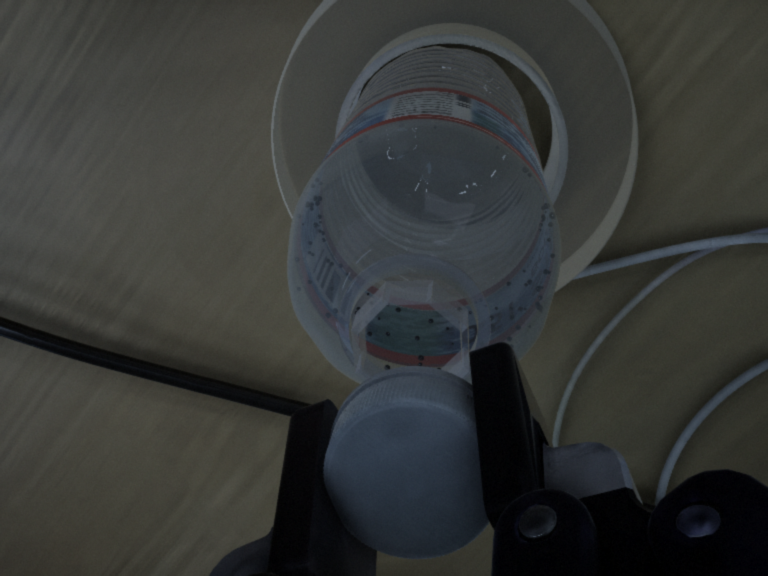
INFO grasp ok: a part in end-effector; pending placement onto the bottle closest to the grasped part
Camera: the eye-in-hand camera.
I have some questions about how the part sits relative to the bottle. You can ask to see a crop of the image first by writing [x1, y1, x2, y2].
[230, 166, 640, 576]
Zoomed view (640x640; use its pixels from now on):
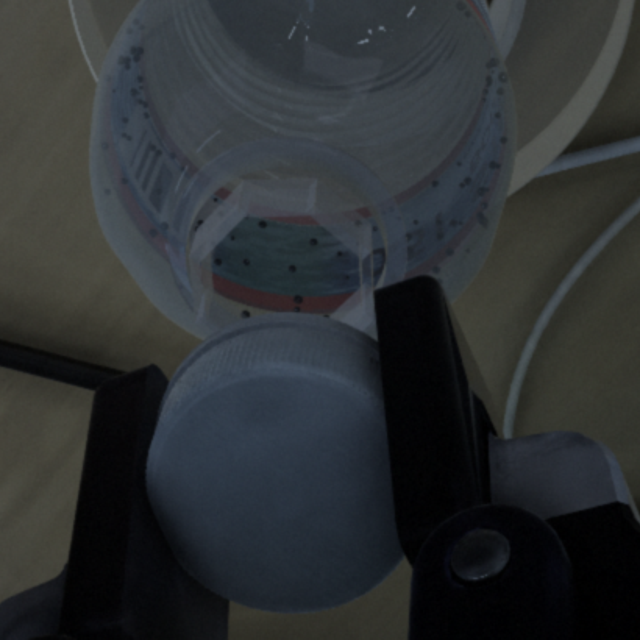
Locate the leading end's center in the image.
(293, 439)
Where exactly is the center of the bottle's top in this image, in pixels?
(281, 288)
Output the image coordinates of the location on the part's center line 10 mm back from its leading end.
(284, 484)
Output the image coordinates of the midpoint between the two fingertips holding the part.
(296, 386)
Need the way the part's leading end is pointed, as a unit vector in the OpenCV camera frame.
[0.13, -0.28, 0.95]
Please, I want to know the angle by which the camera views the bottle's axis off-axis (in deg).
27 deg
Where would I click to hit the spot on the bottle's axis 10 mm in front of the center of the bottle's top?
(275, 328)
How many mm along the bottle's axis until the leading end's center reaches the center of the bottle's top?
25.7 mm
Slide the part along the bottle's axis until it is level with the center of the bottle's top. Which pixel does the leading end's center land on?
(305, 323)
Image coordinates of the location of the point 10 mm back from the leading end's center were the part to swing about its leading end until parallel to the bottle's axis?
(288, 494)
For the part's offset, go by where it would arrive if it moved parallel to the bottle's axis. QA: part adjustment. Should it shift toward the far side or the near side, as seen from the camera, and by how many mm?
Near side, 4.3 mm
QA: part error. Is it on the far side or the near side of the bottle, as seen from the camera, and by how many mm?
Far side, 4.3 mm
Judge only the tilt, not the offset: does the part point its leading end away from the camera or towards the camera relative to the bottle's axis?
away
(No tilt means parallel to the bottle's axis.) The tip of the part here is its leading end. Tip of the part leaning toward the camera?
No
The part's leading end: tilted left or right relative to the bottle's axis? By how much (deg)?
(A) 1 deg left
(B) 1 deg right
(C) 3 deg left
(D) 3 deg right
D
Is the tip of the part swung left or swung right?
It's swung right.
